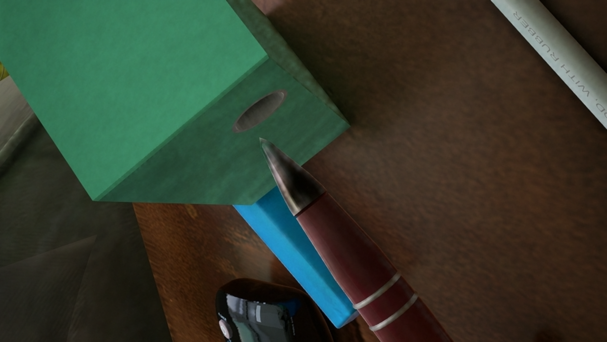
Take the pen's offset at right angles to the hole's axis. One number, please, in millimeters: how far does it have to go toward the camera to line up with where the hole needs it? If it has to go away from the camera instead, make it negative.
-4.7 mm
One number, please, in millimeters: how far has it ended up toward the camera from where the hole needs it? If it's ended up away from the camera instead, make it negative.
+4.7 mm
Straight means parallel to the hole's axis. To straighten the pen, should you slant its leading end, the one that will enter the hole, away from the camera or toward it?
away
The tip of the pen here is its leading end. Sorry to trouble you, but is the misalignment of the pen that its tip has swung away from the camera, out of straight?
No
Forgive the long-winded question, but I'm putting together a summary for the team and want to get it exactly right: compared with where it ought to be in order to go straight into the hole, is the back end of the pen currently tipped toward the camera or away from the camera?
Away
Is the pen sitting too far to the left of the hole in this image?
Yes
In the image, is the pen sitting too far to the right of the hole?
No
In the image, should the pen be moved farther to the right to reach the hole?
Yes
